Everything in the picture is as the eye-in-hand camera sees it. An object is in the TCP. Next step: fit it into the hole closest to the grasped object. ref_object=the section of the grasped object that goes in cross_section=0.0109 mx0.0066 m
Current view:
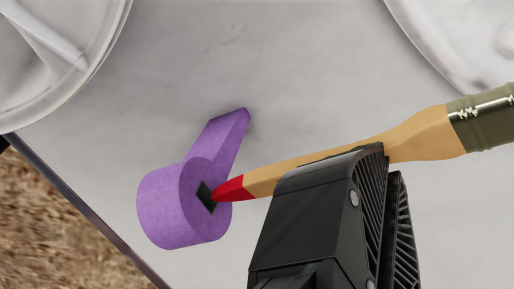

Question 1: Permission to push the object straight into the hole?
No. Twist the object 17° clockwise, as seen from its rear end. Move the object 4.2 mm closer to the camera. Then guide it straight in.
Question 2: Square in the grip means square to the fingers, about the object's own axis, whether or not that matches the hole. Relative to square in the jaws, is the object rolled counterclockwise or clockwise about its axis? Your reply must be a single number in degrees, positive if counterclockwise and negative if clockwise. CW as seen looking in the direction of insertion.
17
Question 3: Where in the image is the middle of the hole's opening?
(207, 197)
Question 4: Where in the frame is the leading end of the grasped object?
(213, 196)
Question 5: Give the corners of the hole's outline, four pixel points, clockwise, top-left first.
(202, 181), (217, 201), (211, 214), (196, 194)
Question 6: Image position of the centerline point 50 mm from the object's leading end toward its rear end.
(314, 168)
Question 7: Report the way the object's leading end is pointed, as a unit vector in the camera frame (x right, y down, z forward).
[-0.83, 0.27, 0.49]
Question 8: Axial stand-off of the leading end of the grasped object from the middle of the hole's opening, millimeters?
0.2 mm
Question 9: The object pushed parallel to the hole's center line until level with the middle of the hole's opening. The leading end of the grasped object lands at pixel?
(212, 196)
